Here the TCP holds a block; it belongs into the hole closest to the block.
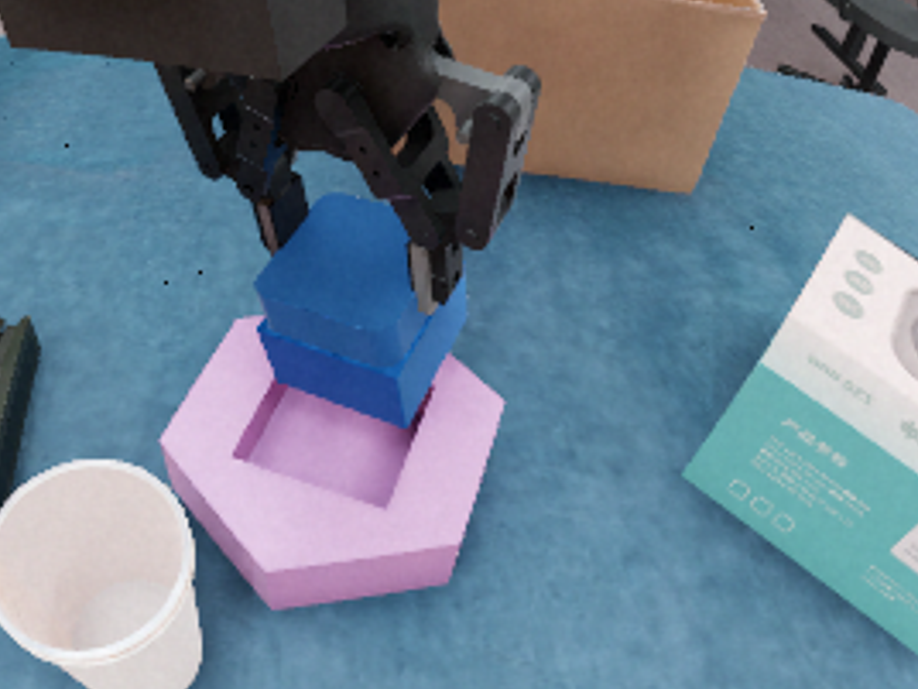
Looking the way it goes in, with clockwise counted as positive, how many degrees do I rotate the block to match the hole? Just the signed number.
-8
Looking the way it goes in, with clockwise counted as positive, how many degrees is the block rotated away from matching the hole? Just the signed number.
+8
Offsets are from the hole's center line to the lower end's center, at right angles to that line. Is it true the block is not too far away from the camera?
No
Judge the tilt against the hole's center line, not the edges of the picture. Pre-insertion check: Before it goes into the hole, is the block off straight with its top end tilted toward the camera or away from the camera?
Its top end is tilted 6° toward the camera.
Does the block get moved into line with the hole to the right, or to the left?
left
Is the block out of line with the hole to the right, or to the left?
right
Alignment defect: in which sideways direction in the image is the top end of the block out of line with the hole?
Left
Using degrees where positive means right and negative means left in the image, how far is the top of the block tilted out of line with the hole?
-11°
